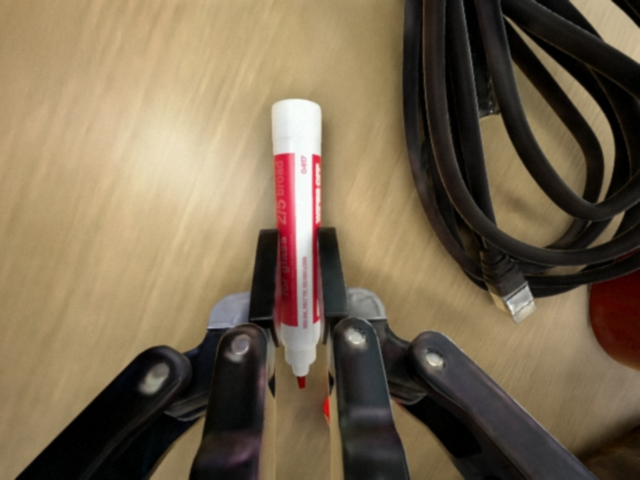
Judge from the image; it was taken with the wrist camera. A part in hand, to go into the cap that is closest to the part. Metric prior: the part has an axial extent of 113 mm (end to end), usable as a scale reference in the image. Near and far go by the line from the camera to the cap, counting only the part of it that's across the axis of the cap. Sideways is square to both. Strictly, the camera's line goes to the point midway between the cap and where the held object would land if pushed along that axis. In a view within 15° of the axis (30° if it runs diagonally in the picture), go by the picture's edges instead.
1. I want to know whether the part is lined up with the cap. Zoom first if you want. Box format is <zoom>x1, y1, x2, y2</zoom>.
<zoom>160, 260, 380, 480</zoom>
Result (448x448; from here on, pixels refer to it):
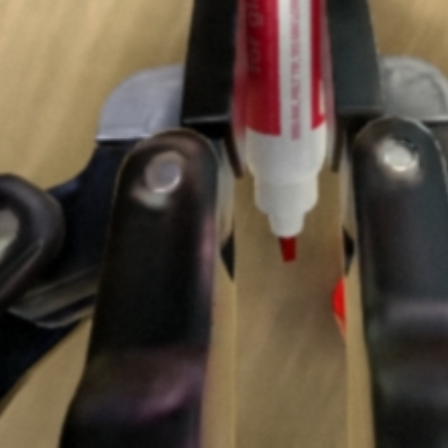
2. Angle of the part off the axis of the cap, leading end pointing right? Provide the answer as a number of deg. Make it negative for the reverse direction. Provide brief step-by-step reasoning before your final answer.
Leading end at [288, 257]
50 mm back along its center line: [284, 27]
If it were straight, that would be at [178, 53]
The difference has a component of 104.9 px right
At about 5.25 px/mm, that's 104.9 / 5.25 = 20.0 mm
Its tail end leans asin(20.0 / 50) = 24° that way, so its leading end points left
Answer: -24
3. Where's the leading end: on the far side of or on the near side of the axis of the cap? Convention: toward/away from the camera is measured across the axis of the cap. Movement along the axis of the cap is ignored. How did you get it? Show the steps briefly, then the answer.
Leading end at [288, 257], cap at [363, 290]
Gap along the axis ≈ 18.9 mm
Pushed straight in, it lands at [325, 326]
Its miss has a component of 6.8 px to the near side
Scale that way ≈ 3.42 px/mm
Offset = 6.8 / 3.42 = 2.0 mm
Answer: near side
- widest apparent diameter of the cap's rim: 64 px
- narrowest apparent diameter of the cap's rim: 45 px
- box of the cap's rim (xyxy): [335, 264, 391, 318]
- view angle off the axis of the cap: 49 degrees
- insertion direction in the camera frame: [0.41, 0.89, 0.19]
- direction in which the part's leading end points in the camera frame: [0.01, 0.99, 0.14]
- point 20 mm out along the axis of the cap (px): [326, 219]
